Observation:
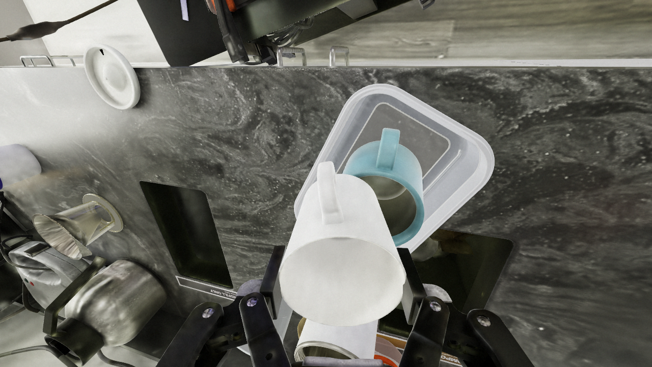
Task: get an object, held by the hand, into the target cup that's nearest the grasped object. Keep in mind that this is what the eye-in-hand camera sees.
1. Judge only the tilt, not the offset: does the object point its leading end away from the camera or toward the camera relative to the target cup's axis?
Away

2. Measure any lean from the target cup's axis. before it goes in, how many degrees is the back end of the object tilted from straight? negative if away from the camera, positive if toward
+5°
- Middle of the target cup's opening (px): (374, 213)
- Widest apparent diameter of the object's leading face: 75 px
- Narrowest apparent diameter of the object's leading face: 63 px
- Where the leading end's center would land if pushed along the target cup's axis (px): (342, 202)
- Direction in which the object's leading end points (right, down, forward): [0.04, -0.45, 0.89]
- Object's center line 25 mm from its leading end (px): (340, 224)

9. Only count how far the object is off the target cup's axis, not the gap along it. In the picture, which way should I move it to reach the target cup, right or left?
right

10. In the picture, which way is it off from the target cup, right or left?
left
